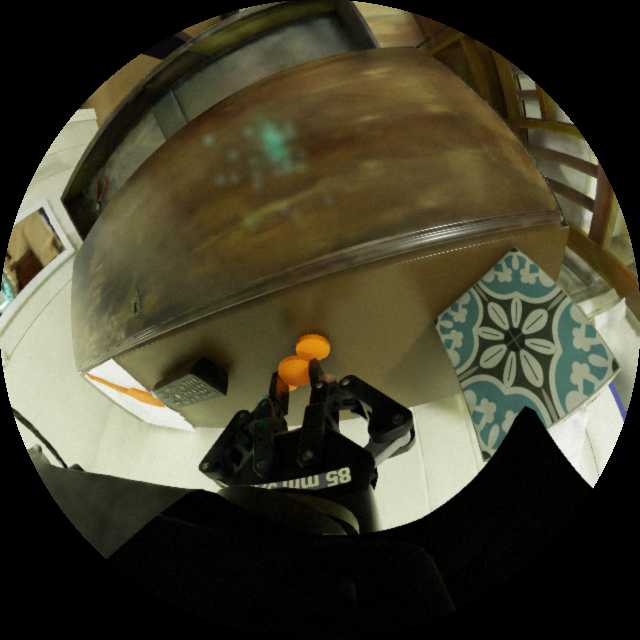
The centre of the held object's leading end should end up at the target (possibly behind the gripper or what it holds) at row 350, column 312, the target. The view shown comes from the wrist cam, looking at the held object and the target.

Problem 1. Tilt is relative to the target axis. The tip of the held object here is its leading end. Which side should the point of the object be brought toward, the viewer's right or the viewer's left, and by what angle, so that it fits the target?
The viewer's right, 6°
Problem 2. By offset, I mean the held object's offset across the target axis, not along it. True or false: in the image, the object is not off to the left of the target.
False
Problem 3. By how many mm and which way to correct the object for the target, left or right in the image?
13.8 mm right
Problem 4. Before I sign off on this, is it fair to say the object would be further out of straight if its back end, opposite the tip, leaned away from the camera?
No
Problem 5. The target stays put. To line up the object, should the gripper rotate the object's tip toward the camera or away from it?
Rotate the tip 14° toward the camera.
